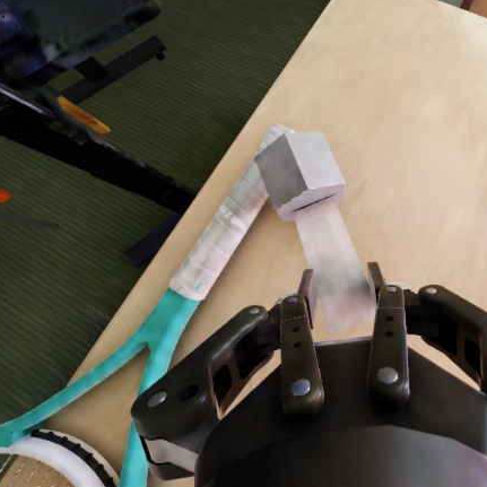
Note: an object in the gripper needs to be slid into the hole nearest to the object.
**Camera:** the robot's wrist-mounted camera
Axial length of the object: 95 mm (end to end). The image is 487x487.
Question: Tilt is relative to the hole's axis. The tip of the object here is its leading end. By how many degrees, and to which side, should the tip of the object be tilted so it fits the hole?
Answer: 3° to the left

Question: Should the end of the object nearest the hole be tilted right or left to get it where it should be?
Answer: left

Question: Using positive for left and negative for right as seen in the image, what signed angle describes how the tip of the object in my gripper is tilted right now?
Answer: -3°

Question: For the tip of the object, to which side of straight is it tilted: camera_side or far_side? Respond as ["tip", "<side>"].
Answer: ["tip", "far_side"]
